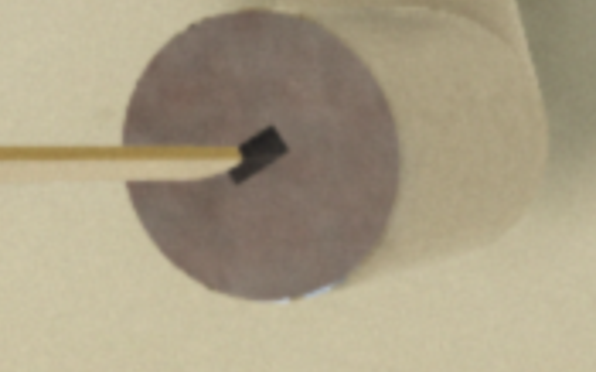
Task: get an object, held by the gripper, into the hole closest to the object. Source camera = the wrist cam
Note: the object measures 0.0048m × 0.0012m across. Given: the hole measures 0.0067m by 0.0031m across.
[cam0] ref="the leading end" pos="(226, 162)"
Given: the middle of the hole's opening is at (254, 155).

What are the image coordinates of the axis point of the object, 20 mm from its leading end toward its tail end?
(112, 163)
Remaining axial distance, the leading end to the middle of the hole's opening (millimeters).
23.1 mm
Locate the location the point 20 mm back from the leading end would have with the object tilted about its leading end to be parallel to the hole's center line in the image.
(121, 176)
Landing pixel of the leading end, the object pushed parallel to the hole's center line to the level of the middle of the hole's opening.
(328, 149)
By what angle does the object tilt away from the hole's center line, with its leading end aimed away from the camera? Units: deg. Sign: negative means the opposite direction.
-2
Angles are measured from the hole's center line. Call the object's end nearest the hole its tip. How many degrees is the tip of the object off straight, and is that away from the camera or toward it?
2°, toward the camera
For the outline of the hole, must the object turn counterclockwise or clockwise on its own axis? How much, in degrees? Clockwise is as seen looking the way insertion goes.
8° counterclockwise
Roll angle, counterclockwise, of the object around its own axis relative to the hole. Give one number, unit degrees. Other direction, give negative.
-8
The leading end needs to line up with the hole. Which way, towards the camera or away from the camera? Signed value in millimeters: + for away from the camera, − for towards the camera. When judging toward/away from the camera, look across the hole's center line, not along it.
7.5
